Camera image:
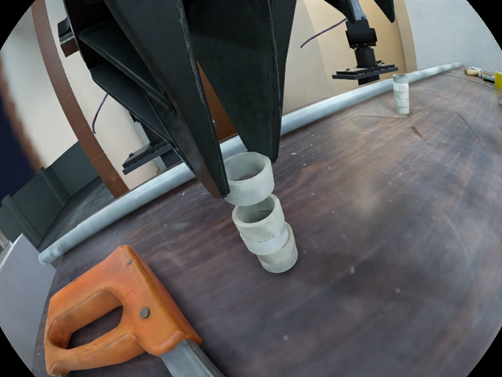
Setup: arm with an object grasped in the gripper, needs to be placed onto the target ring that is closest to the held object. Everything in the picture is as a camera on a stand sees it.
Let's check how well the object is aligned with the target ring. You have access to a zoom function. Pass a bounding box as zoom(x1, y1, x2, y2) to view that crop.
zoom(200, 160, 300, 260)
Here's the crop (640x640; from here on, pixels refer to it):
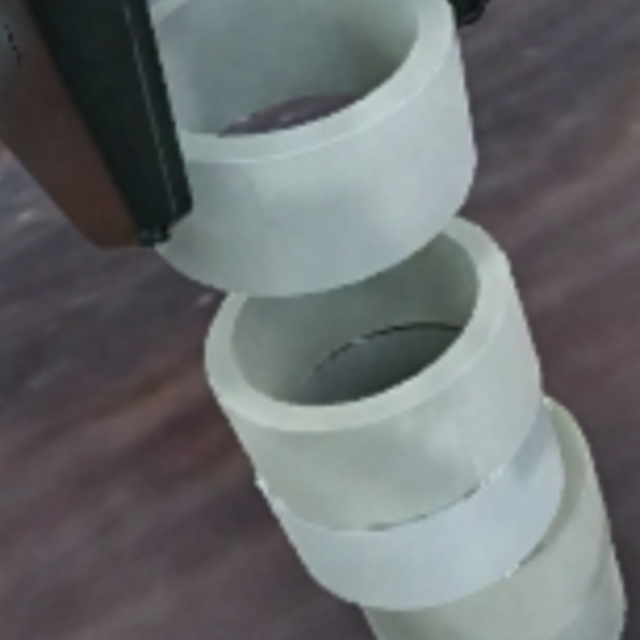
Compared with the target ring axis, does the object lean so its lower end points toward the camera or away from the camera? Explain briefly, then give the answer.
Lower end at [308, 177]
10 mm back along its center line: [273, 47]
If it were straight, that would be at [252, 44]
The difference has a component of 9.0 px toward the camera
At about 7.47 px/mm, that's 9.0 / 7.47 = 1.2 mm
Its back end leans asin(1.2 / 10) = 7° that way, so its lower end points away from the camera
Answer: away
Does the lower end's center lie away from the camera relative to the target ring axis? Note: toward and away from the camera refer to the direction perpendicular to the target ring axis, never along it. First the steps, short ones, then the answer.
Lower end at [308, 177], target ring at [352, 308]
Gap along the axis ≈ 9.4 mm
Pushed straight on, it lands at [354, 287]
Its miss has a component of 19.1 px away from the camera
Scale that way ≈ 9.28 px/mm
Offset = 19.1 / 9.28 = 2.1 mm
Answer: yes
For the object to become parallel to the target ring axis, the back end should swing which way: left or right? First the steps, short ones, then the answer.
Lower end at [308, 177]
10 mm back along its center line: [273, 47]
If it were straight, that would be at [252, 44]
The difference has a component of 18.4 px right
At about 17.14 px/mm, that's 18.4 / 17.14 = 1.1 mm
Its back end leans asin(1.1 / 10) = 6° that way, so its lower end points left
Answer: left
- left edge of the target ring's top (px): [203, 370]
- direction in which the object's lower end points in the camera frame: [0.19, 0.75, 0.63]
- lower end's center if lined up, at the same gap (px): [305, 197]
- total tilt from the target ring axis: 9°
